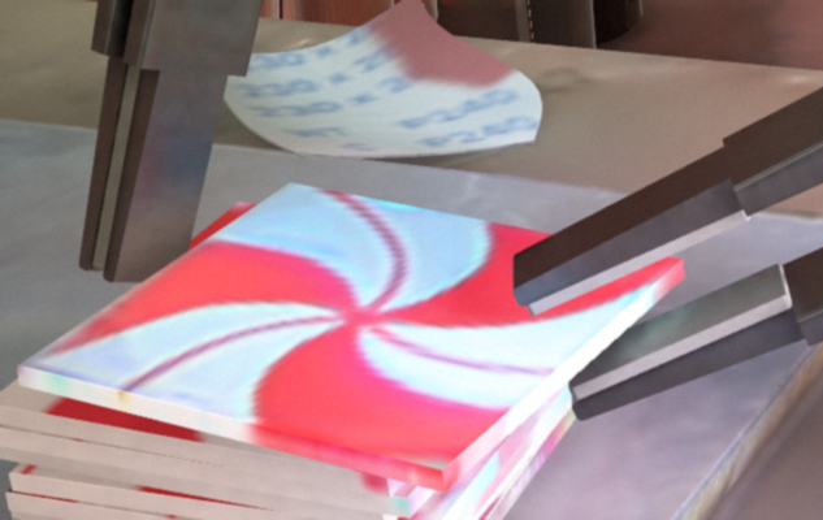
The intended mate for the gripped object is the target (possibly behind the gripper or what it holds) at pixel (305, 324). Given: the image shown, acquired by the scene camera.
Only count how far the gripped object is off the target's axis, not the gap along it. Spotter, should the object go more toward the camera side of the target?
No

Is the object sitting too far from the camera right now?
No

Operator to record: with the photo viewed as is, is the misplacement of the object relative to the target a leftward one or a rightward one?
Rightward

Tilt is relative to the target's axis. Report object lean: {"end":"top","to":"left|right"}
{"end":"top","to":"right"}

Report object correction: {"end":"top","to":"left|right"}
{"end":"top","to":"left"}
